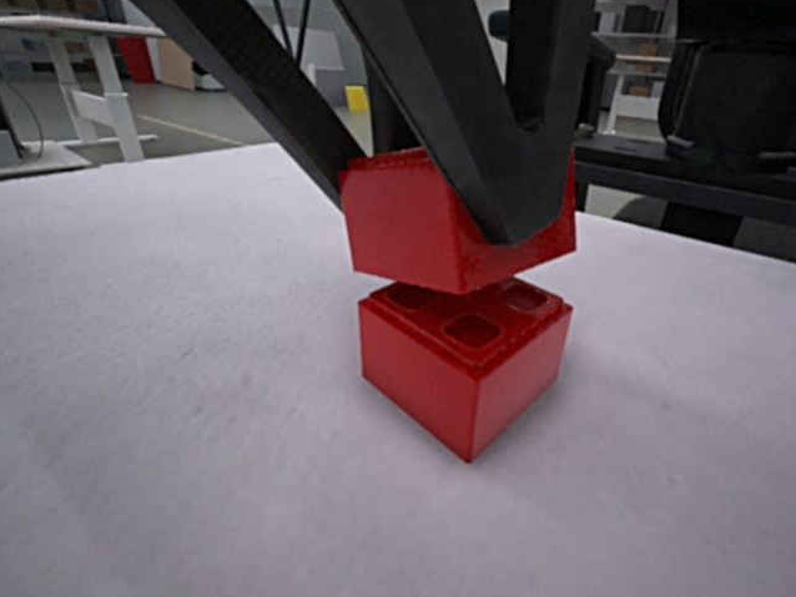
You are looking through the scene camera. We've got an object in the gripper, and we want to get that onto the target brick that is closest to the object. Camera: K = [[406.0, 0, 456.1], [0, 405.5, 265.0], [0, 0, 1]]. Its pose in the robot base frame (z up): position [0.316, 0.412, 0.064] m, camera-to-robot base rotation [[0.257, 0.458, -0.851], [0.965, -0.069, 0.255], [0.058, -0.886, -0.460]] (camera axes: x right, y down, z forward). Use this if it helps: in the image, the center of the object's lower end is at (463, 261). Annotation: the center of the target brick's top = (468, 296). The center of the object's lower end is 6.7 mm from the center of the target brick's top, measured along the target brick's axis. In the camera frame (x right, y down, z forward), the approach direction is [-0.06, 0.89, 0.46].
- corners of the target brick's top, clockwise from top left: (364, 293), (461, 251), (568, 298), (477, 365)
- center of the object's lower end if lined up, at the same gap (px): (470, 265)
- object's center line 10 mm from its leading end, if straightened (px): (467, 212)
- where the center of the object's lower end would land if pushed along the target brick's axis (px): (461, 291)

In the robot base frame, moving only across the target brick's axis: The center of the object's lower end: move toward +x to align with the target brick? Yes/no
yes

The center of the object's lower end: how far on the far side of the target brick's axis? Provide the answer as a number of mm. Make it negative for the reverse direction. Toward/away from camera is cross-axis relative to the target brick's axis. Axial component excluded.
1.6

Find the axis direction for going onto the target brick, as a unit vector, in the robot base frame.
[0.00, 0.00, -1.00]

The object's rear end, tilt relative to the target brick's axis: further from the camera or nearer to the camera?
further

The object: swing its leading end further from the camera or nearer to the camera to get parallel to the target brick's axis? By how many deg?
14 deg further

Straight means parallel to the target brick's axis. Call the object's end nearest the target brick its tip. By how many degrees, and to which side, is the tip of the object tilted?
10° to the right

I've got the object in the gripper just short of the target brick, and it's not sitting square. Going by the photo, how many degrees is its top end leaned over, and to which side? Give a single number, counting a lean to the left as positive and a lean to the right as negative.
10°

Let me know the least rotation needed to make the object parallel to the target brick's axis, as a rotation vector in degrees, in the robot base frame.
[-5, 16, 0]

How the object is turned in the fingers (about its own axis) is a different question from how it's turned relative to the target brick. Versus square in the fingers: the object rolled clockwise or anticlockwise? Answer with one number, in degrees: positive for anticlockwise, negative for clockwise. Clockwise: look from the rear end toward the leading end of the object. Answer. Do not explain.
0

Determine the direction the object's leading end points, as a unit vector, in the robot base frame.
[0.28, 0.09, -0.96]

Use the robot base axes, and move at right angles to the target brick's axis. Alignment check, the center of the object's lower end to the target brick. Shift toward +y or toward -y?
+y

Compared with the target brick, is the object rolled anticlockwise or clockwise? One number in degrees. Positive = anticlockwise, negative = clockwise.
-4

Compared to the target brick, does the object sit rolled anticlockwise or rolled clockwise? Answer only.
clockwise
